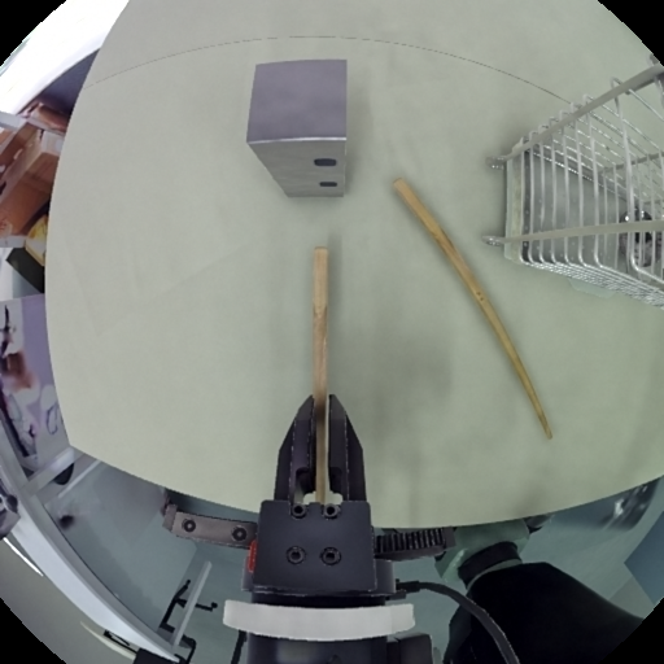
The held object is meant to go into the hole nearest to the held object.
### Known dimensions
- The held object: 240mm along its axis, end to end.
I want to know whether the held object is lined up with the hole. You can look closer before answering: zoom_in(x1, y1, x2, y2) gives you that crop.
zoom_in(250, 140, 420, 310)
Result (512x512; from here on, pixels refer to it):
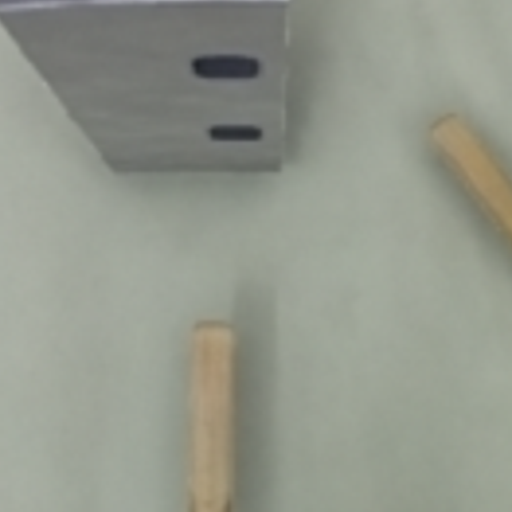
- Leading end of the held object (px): (213, 323)
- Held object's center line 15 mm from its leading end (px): (212, 410)
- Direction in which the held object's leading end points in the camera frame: [0.01, -0.98, -0.19]
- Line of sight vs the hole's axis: 73°
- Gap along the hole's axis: 34 mm
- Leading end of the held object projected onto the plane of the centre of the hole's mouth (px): (217, 130)

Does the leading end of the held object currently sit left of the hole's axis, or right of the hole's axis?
Left

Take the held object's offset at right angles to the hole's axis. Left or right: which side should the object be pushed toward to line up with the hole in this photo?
right

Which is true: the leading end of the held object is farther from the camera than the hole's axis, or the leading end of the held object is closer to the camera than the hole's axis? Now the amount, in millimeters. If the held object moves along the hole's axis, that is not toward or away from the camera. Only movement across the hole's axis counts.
Unclear from this view: somewhere between 10 mm closer and 1 mm farther. I'd look again from closer, or from another side.
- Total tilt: 1°
